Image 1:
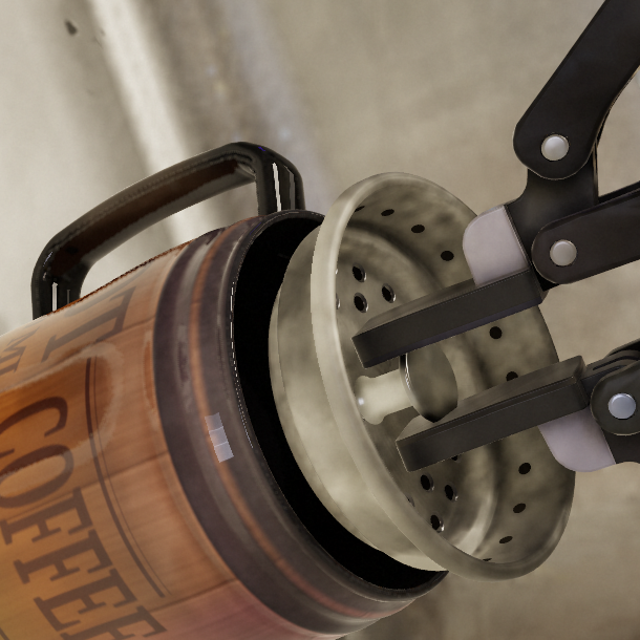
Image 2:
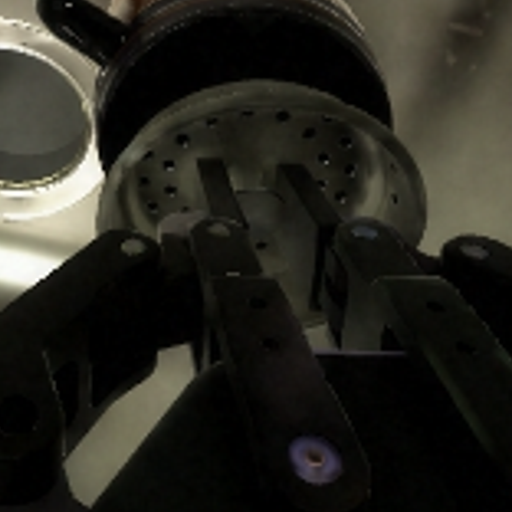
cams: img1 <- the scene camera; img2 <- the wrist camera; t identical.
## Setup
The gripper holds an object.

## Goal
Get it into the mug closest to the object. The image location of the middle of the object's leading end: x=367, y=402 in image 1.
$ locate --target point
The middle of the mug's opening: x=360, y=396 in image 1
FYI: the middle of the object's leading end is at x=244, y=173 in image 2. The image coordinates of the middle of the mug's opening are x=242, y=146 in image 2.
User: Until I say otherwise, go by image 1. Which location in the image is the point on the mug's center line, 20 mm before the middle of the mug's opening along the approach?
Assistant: x=440, y=364
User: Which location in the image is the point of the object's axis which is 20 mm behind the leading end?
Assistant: x=447, y=372
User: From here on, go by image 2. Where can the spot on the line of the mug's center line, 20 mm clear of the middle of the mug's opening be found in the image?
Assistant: x=251, y=190
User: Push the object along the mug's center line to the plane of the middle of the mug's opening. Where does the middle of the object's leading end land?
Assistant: x=242, y=164
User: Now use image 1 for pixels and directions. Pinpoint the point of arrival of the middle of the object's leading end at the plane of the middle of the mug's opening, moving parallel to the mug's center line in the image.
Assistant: x=349, y=409
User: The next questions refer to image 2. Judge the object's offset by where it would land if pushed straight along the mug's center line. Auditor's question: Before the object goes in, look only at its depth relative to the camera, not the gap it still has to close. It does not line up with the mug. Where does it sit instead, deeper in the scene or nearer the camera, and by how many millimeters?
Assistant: Deeper in the scene, 6 mm
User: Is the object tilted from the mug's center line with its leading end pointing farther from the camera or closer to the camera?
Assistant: Closer
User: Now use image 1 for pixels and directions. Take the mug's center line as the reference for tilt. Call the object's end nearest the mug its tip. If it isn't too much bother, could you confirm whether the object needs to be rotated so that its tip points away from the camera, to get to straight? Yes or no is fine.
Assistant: No
